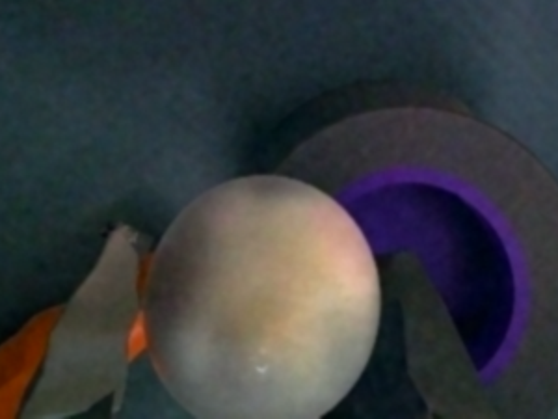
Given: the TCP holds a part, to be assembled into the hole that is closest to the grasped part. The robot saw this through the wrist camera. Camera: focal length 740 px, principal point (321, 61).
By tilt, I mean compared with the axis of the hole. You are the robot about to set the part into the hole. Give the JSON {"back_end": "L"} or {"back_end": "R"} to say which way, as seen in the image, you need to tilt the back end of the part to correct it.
{"back_end": "L"}
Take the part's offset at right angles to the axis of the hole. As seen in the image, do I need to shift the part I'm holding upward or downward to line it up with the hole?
downward
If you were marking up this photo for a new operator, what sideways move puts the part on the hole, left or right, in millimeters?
Right, 26.3 mm
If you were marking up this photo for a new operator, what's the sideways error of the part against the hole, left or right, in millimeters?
Left, 26.3 mm
